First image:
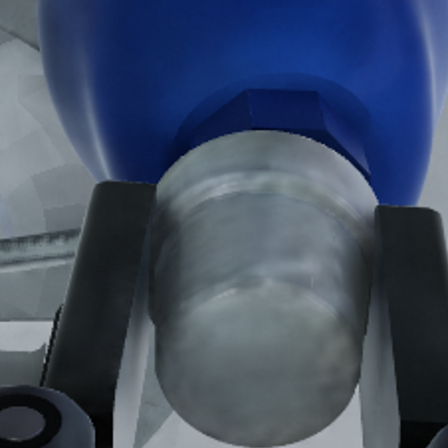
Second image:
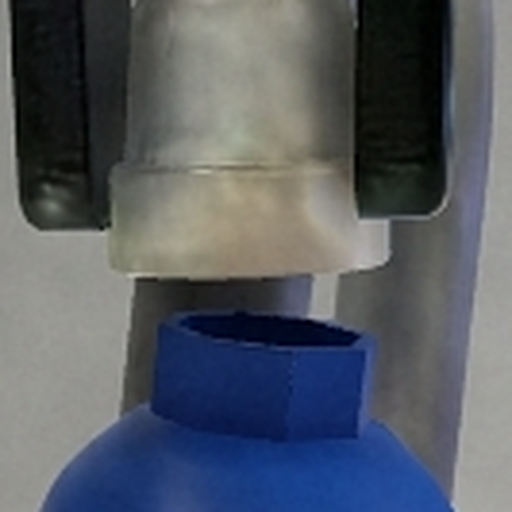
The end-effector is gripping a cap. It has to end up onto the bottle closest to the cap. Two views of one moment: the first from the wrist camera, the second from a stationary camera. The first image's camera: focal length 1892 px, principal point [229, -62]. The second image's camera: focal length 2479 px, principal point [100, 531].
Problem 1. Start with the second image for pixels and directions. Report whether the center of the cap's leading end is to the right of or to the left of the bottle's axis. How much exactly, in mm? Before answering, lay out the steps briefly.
Leading end at [248, 266], bottle at [268, 328]
Gap along the axis ≈ 5.3 mm
Pushed straight on, it lands at [242, 326]
Its miss has a component of 25.7 px left
Scale that way ≈ 11.28 px/mm
Offset = 25.7 / 11.28 = 2.3 mm
Answer: 2.3 mm left

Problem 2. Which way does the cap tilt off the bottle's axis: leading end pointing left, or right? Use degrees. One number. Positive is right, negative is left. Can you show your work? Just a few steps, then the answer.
Leading end at [248, 266]
20 mm back along its center line: [244, 36]
If it were straight, that would be at [270, 36]
The difference has a component of 25.6 px left
At about 11.56 px/mm, that's 25.6 / 11.56 = 2.2 mm
Its tail end leans asin(2.2 / 20) = 6° that way, so its leading end points right
Answer: 6

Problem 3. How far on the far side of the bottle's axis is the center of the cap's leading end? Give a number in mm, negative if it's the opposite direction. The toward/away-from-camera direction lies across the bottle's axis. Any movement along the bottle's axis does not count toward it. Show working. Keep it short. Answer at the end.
The second image: leading end at [248, 266], bottle at [268, 328]
The first image: leading end at [263, 231], bottle at [280, 202]
Let g be the gap along the axis, d the offset away from the second image's camera, and s the offset to the right in the second image
s ≈ -2.3 mm
In the second image it looks 5.3 mm out along the axis: 0.99 g + 0.15 d = 5.3
In the first image it looks 2.6 mm out along the axis: 0.55 g - 0.83 d + 0.08 s = 2.6
Solving: g = 5.3 mm, d = 0.2 mm
Answer: 0.2
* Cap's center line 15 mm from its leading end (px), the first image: [260, 316]
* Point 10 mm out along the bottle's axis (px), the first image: [290, 256]
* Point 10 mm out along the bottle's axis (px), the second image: [279, 216]
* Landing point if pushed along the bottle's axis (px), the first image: [259, 204]

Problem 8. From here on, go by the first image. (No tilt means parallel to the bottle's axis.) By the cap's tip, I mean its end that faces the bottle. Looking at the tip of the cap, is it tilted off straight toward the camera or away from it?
Away
